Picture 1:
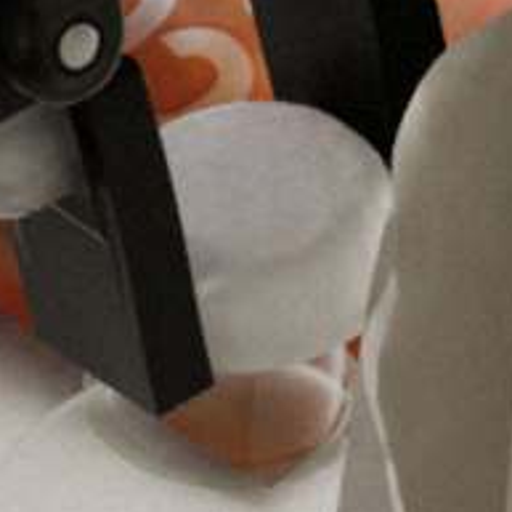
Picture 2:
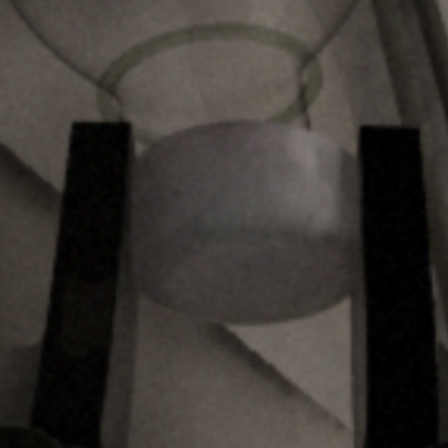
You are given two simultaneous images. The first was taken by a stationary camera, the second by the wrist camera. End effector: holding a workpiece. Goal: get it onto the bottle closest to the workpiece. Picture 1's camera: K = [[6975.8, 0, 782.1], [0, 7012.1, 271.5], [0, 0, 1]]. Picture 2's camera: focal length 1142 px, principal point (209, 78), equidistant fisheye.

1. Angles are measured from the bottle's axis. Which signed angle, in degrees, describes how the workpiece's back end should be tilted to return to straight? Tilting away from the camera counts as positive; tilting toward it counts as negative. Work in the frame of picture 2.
+6°

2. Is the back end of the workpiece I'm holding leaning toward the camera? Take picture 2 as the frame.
Yes.

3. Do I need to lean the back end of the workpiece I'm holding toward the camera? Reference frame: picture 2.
No.

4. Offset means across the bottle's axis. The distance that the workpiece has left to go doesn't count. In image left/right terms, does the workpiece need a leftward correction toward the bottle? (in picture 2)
Yes

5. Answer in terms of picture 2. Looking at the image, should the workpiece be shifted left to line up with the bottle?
Yes

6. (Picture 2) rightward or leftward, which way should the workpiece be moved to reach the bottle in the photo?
leftward

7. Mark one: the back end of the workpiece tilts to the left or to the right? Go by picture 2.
left

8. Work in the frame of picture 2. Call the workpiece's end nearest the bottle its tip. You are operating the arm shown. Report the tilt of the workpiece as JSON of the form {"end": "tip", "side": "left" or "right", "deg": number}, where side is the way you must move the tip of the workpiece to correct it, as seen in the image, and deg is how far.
{"end": "tip", "side": "left", "deg": 8}

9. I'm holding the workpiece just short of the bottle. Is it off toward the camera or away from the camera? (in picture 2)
It's off away from the camera.

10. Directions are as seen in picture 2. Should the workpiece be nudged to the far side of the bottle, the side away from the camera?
No

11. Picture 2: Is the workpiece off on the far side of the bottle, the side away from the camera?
Yes
